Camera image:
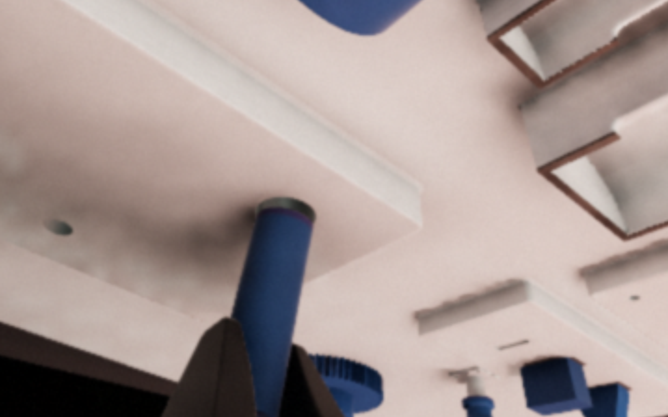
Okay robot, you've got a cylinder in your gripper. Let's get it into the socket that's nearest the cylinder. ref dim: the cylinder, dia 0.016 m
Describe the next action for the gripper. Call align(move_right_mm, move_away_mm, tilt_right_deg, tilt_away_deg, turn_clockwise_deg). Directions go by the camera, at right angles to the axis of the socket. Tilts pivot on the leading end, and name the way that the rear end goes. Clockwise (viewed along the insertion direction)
align(0.0, 1.9, 5, -8, 0)

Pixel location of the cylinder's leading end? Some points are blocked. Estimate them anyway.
(285, 220)

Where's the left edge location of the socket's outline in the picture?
(255, 211)

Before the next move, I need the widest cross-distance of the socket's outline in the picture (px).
60

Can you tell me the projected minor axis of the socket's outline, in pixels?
34

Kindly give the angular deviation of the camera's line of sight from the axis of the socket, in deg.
56

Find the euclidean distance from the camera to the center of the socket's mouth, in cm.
15.7 cm

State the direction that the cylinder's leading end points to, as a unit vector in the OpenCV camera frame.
[0.19, -0.82, 0.54]

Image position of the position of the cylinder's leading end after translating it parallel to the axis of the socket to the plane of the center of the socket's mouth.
(286, 211)

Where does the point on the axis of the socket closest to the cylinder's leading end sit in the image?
(284, 224)

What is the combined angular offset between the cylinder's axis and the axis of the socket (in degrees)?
10
